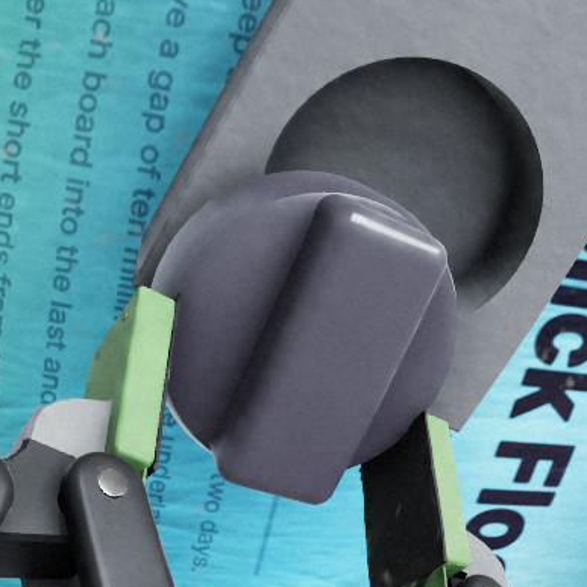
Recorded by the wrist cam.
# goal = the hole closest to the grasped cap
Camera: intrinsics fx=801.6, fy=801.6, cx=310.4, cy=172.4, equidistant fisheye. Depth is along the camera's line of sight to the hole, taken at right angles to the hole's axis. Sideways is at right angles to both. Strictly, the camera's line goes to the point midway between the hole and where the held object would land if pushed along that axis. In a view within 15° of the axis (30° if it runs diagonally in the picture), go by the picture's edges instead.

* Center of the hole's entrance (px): (407, 204)
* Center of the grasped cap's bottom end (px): (295, 316)
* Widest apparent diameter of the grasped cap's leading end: 293 px
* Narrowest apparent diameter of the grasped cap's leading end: 268 px
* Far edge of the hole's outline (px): (457, 321)
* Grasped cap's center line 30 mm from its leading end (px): (337, 372)
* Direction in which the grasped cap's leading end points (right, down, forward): [-0.26, -0.16, 0.95]
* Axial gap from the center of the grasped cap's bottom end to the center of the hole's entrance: 7 mm
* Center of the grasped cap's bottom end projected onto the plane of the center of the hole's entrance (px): (291, 302)
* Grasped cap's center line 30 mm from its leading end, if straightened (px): (313, 388)
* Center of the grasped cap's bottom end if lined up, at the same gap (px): (416, 214)
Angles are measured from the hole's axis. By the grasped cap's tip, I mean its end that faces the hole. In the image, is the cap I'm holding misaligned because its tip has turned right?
No
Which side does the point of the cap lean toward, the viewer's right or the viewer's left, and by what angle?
The viewer's left, 10°
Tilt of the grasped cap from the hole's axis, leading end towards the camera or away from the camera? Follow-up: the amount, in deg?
Away, 1°
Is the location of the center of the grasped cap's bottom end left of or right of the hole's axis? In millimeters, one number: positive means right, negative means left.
-32
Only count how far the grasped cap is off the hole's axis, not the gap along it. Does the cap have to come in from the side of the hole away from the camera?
Yes
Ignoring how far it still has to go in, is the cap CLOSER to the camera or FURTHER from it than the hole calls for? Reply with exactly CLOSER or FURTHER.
FURTHER
